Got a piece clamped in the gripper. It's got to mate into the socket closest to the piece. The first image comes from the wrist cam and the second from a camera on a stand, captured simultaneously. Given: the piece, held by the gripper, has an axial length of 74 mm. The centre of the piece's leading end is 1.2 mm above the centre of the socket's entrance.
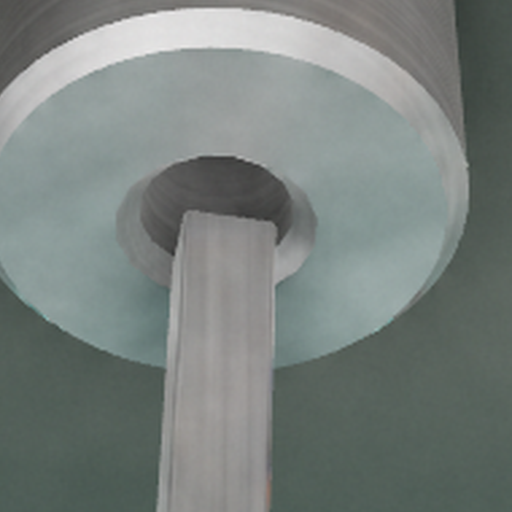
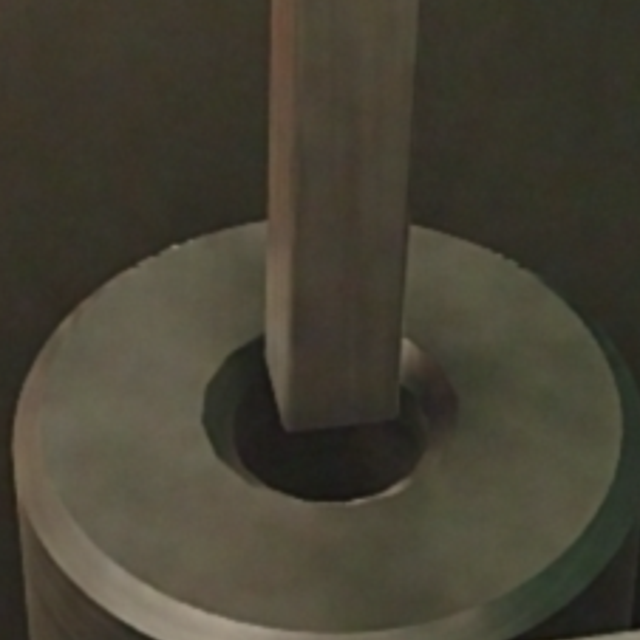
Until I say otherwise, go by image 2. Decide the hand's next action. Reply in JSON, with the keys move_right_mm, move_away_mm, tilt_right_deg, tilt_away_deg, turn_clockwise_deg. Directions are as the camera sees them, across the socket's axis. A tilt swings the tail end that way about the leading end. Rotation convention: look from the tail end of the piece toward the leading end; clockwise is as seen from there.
{"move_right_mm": 0.0, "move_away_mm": -0.7, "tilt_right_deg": -1, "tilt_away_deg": 0, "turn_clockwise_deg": 0}
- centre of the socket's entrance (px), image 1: (216, 229)
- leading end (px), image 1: (223, 242)
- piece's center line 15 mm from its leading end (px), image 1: (217, 380)
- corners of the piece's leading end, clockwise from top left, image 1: (185, 204), (277, 217), (260, 278), (171, 266)
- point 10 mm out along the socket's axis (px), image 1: (213, 317)
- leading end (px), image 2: (330, 390)
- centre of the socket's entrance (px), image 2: (329, 410)
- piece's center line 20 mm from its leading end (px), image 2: (339, 175)
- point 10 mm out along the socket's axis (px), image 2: (331, 306)
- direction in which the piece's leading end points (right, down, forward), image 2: [0.00, 0.73, 0.68]
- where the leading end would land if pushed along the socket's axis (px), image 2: (330, 402)
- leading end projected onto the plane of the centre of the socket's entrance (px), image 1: (223, 232)

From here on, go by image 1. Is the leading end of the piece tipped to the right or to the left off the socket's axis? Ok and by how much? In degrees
1° right
